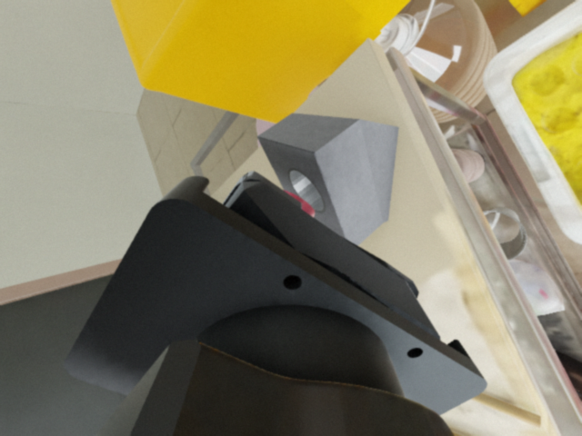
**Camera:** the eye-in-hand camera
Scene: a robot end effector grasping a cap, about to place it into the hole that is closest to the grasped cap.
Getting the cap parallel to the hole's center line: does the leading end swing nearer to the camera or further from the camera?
Nearer
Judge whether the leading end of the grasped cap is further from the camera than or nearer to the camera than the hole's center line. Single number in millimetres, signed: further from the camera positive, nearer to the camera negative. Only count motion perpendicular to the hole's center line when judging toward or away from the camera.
-12.0
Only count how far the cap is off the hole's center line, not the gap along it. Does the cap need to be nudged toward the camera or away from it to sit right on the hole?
Away from it
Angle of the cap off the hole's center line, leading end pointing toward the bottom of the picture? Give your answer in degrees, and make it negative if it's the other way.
-21
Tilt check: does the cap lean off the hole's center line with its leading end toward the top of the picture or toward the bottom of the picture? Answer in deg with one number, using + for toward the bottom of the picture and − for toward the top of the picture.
-21
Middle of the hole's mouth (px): [305, 191]
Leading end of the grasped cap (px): [291, 203]
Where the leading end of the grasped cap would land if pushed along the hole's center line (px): [311, 187]
